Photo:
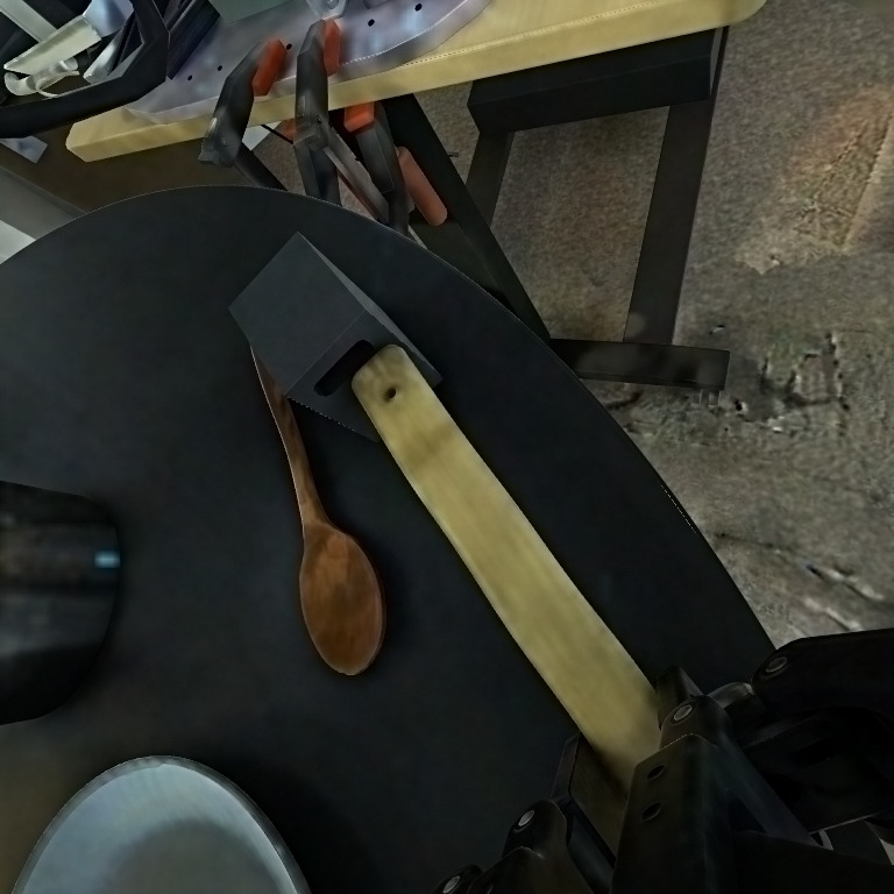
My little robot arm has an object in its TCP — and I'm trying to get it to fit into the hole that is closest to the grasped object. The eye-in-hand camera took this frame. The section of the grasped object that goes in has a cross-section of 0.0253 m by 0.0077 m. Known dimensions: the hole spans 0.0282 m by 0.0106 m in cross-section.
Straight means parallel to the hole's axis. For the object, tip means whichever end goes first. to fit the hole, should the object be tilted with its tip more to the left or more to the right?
left
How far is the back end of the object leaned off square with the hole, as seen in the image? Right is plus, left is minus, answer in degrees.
-3°
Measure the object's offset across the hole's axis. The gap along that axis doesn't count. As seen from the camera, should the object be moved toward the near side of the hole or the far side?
near
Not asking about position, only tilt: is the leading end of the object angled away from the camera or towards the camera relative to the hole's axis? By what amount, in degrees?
Towards, 1°
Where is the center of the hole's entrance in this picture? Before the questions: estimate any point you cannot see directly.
[343, 368]
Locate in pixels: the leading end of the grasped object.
[372, 361]
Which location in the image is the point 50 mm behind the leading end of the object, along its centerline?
[438, 456]
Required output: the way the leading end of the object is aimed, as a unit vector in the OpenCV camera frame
[-0.51, -0.72, 0.48]
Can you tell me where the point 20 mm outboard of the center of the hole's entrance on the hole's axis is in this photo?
[369, 402]
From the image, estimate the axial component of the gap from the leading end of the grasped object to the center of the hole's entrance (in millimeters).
2.5 mm
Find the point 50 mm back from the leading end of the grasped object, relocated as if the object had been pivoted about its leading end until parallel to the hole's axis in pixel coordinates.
[444, 450]
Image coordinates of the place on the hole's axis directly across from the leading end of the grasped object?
[346, 372]
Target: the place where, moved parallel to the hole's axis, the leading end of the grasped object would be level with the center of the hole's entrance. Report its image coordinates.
[369, 357]
